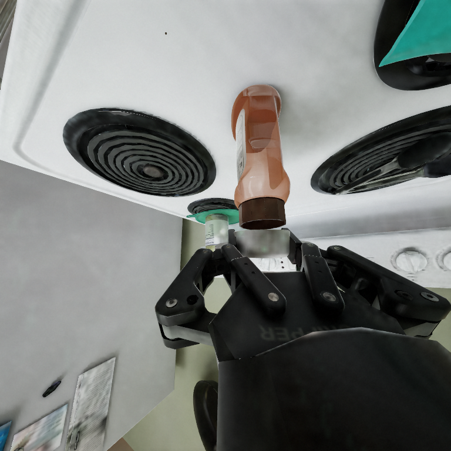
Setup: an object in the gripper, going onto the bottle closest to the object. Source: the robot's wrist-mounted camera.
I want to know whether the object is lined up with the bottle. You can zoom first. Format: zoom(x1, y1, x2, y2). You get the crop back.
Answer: zoom(230, 190, 330, 290)
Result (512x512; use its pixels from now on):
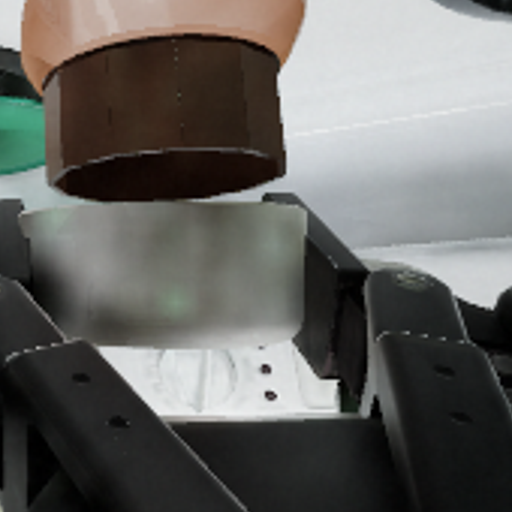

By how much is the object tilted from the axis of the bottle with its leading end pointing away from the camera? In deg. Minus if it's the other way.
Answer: -6.6

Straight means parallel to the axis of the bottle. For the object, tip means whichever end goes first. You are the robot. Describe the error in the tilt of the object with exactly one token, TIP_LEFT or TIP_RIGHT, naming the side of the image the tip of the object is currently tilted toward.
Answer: TIP_RIGHT

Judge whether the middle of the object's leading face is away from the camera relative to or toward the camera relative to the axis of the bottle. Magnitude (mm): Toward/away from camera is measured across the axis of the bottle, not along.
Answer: Unclear from this view: probably between 8.0 mm toward and 4.0 mm away. A closer look or another angle would help.

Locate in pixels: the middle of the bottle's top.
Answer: [164, 180]

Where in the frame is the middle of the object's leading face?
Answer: [155, 213]

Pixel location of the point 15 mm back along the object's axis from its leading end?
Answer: [158, 290]

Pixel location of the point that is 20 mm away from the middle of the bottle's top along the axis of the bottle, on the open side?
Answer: [171, 278]

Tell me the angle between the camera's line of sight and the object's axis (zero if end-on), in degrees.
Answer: 85.8

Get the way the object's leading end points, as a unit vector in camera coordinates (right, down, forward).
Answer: [0.00, -0.99, 0.12]

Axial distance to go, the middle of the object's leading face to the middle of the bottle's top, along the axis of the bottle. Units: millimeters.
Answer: 7.7 mm

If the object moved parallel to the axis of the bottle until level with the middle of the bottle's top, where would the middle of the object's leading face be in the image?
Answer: [153, 175]

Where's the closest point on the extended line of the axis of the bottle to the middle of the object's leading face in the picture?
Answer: [167, 217]

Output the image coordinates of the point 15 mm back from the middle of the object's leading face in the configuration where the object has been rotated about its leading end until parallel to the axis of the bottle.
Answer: [161, 290]
